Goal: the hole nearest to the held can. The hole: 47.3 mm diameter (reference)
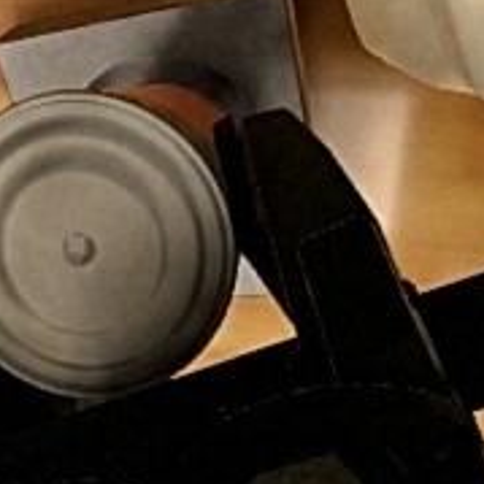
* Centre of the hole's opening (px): (164, 153)
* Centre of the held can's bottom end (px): (163, 180)
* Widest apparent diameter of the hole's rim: 204 px
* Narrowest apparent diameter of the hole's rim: 180 px
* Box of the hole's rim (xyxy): [67, 55, 268, 240]
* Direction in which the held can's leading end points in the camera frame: [0.25, -0.13, 0.96]
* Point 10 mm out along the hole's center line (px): (156, 173)
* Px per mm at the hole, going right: 4.3
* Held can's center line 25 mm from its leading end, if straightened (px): (139, 240)
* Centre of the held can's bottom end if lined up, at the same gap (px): (156, 172)
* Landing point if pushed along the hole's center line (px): (171, 161)

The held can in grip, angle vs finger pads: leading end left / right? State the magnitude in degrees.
1° left

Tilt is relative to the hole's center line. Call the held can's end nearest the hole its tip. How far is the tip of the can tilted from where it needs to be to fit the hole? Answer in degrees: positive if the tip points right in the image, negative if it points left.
+7°

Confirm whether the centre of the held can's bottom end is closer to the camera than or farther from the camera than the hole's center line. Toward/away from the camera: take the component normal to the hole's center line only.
Farther

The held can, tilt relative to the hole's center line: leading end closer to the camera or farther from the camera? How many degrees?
17° farther

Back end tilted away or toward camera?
toward
